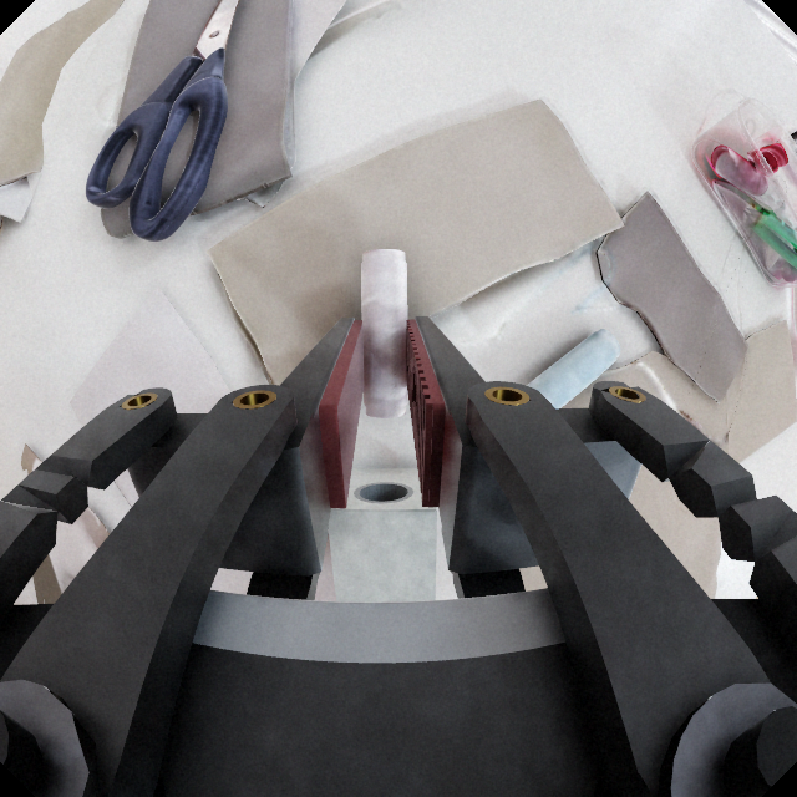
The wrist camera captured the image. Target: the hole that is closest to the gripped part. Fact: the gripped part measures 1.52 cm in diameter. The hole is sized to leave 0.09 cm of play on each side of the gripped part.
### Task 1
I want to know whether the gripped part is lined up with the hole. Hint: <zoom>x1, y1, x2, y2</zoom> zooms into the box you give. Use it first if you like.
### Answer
<zoom>190, 220, 570, 600</zoom>
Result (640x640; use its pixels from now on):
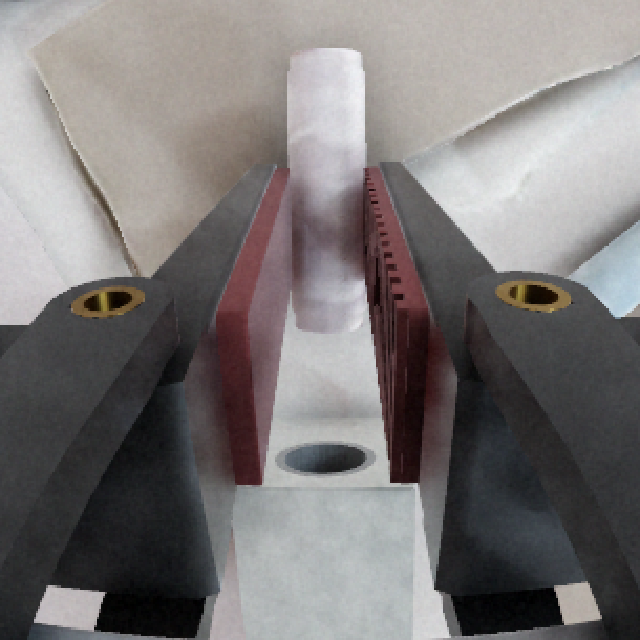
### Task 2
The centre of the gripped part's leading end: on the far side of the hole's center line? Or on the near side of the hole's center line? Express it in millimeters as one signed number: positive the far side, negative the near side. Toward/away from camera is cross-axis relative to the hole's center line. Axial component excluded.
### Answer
5.3
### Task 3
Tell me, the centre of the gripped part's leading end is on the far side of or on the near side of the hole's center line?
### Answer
far side
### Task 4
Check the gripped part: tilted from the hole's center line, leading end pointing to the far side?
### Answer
yes
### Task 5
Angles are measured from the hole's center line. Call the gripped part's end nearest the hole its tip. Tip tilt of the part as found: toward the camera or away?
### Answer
As found, the tip is tilted 4° away from the camera.
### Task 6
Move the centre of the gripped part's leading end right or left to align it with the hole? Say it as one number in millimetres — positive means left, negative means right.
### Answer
1.7
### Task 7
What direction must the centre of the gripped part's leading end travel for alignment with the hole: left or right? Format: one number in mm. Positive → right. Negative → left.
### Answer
-1.7
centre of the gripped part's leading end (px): [329, 325]
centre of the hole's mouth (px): [325, 457]
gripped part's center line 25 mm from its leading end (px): [327, 202]
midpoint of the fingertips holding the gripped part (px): [327, 221]
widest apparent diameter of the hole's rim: 82 px
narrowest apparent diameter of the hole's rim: 29 px
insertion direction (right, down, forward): [0.02, 0.99, 0.12]
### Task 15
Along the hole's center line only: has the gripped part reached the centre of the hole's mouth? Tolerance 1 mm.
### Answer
no
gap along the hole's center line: 26.7 mm
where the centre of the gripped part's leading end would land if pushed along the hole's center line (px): [333, 448]
